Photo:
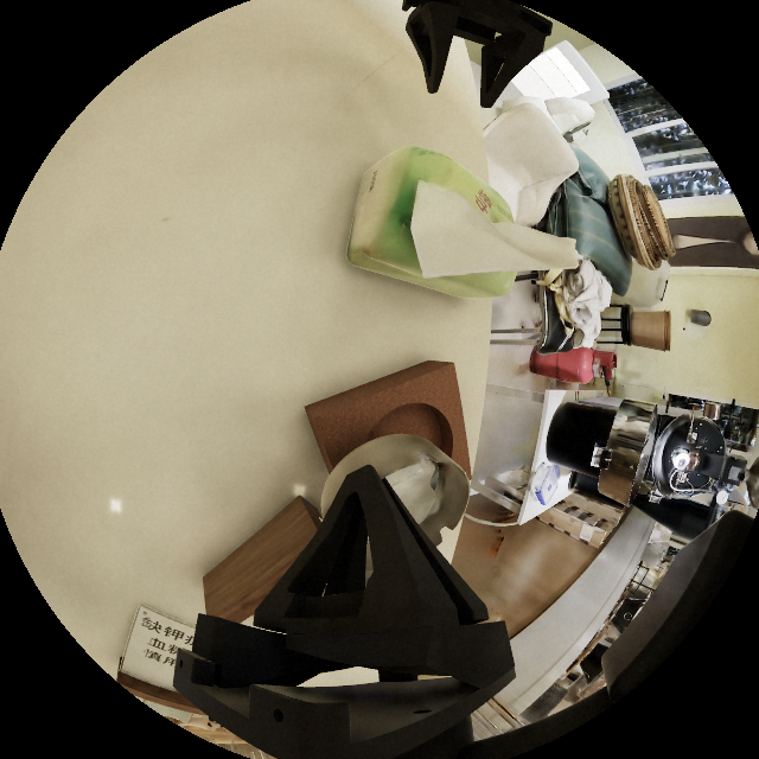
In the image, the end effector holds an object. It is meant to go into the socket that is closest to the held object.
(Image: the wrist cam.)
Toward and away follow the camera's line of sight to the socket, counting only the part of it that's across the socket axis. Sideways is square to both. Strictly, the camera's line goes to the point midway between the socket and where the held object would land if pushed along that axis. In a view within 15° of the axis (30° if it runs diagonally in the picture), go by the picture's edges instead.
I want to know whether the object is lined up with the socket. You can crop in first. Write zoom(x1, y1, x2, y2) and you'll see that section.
zoom(200, 250, 520, 570)
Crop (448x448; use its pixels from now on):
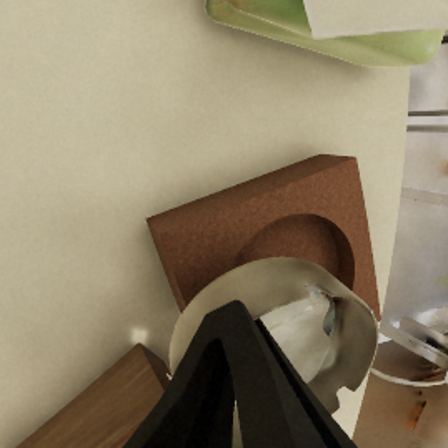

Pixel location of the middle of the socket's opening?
(294, 289)

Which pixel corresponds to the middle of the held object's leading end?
(260, 337)

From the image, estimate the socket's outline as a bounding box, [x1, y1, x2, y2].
[221, 214, 354, 357]

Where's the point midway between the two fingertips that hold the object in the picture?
(230, 312)

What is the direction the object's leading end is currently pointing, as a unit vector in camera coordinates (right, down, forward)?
[-0.39, -0.27, 0.88]

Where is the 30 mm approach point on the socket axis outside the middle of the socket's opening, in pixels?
(328, 311)

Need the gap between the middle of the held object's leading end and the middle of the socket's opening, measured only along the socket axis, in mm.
28.0 mm

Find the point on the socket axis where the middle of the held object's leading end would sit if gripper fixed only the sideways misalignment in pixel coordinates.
(326, 309)

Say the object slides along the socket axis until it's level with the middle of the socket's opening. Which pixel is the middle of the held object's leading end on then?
(234, 312)

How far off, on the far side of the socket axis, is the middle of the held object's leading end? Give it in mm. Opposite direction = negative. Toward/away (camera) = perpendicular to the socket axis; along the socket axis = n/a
-20.6

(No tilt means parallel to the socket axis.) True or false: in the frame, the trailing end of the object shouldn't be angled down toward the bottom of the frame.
True
